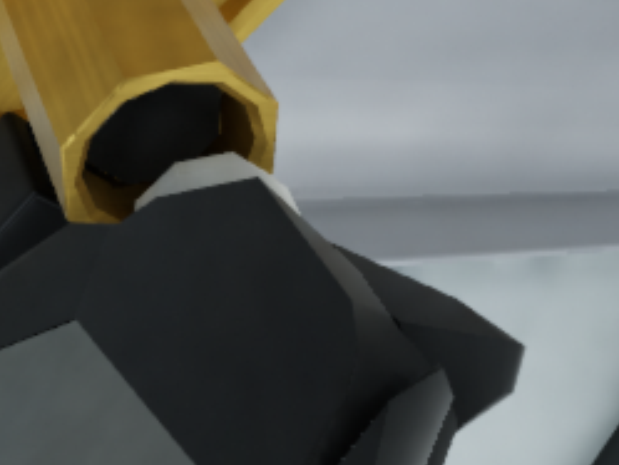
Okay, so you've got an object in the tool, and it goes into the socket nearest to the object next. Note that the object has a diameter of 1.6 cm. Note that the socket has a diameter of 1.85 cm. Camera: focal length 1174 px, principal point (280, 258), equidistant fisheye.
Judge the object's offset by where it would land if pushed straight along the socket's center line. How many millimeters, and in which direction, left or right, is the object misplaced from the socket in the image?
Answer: 0.7 mm, right
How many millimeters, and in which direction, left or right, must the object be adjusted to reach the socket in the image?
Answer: 0.7 mm, left
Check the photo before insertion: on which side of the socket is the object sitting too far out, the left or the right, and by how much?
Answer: The right, 0.7 mm
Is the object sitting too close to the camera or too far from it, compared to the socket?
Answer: Too far
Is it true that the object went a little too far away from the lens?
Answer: Yes
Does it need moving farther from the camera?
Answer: No.
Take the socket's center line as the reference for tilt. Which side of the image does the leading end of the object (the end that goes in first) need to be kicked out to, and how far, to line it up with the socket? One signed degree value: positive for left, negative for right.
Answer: 3°
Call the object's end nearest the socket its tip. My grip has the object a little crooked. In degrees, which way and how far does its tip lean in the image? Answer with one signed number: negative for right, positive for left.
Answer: -3°
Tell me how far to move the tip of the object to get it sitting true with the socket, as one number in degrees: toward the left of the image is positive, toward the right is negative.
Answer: 3°
